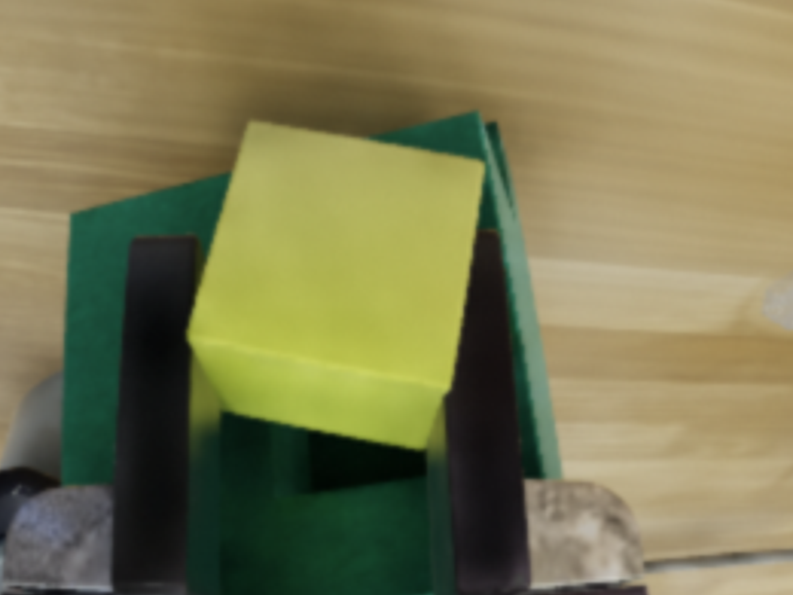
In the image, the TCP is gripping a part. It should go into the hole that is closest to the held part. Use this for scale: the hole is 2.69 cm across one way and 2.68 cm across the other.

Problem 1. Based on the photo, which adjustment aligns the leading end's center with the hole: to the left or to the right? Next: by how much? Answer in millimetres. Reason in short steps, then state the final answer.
Leading end at [341, 334], hole at [362, 385]
Gap along the axis ≈ 7.5 mm
Pushed straight in, it lands at [358, 352]
Its miss has a component of 4.2 px to the left
Scale that way ≈ 7.26 px/mm
Offset = 4.2 / 7.26 = 0.6 mm
Answer: right, 0.6 mm
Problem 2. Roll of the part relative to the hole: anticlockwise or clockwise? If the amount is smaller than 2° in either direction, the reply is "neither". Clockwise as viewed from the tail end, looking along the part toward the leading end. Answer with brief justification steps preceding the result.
Across its leading end, its midline runs from [241, 315] to [442, 353]
Matched to the hole, that would run from [238, 342] to [442, 326]
So it's rolled about 17° clockwise
Answer: clockwise
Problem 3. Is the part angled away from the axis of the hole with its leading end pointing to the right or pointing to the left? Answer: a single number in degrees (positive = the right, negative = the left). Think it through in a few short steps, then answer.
Leading end at [341, 334]
20 mm back along its center line: [341, 269]
If it were straight, that would be at [284, 276]
The difference has a component of 55.2 px to the right
At about 8.92 px/mm, that's 55.2 / 8.92 = 6.2 mm
Its tail end leans asin(6.2 / 20) = 18° that way, so its leading end points to the left
Answer: -18
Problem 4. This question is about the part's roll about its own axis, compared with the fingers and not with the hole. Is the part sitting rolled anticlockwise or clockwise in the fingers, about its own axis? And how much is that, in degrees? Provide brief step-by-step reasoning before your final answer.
Across its leading end, its midline runs from [241, 315] to [442, 353]
Square in the fingers, that would run from [238, 335] to [443, 333]
So it's rolled about 12° clockwise
Answer: clockwise, 12°
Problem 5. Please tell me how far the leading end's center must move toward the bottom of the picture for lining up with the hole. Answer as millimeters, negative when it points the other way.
4.7
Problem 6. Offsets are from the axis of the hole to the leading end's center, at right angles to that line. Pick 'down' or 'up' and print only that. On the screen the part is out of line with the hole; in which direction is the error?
up
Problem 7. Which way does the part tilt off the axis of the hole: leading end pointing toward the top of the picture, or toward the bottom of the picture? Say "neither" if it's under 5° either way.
neither
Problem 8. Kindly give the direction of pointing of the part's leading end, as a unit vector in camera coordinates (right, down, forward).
[-0.02, 0.46, 0.89]
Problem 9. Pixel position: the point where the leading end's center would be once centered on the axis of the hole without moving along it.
[345, 369]
